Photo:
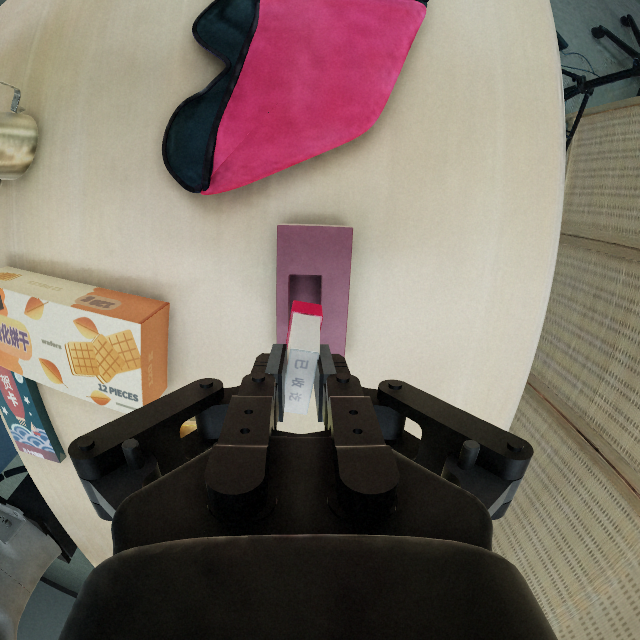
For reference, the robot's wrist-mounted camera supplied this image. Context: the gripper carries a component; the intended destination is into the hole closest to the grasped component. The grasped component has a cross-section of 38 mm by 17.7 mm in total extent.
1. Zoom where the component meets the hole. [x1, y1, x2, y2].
[200, 240, 370, 410]
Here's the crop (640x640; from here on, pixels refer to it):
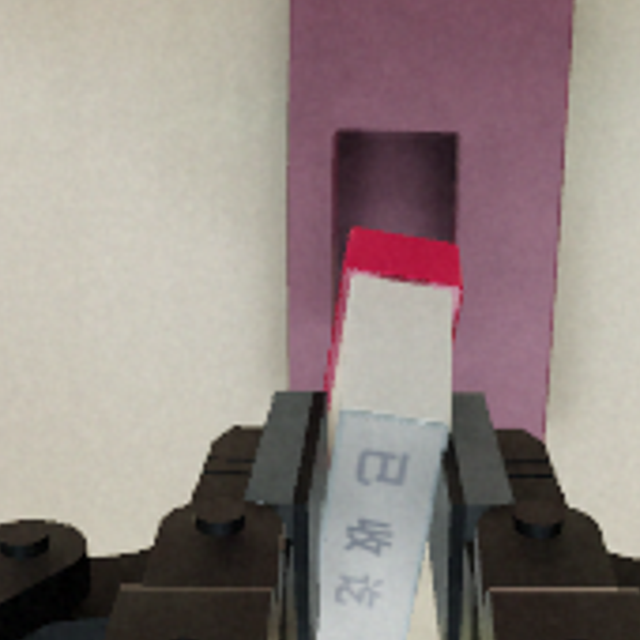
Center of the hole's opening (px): (393, 244)
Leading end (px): (385, 343)
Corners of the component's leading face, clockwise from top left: (351, 225), (460, 244), (418, 454), (316, 437)
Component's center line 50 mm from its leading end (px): (376, 482)
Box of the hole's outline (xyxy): [330, 129, 461, 354]
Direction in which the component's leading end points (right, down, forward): [-0.03, -0.32, 0.95]
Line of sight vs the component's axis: 21°
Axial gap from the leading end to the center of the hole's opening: 33.3 mm
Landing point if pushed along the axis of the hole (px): (389, 280)
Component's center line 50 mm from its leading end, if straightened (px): (377, 486)
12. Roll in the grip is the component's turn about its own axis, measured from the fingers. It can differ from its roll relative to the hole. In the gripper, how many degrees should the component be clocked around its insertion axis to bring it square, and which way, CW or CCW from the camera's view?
9° CCW
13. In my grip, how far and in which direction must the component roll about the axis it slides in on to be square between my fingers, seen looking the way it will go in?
9° counterclockwise
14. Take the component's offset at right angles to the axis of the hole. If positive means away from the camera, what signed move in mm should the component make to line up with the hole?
-7.2 mm
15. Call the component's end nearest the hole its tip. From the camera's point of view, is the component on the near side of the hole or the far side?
The far side.
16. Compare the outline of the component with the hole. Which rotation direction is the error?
Clockwise
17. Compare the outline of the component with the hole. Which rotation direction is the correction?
Counterclockwise
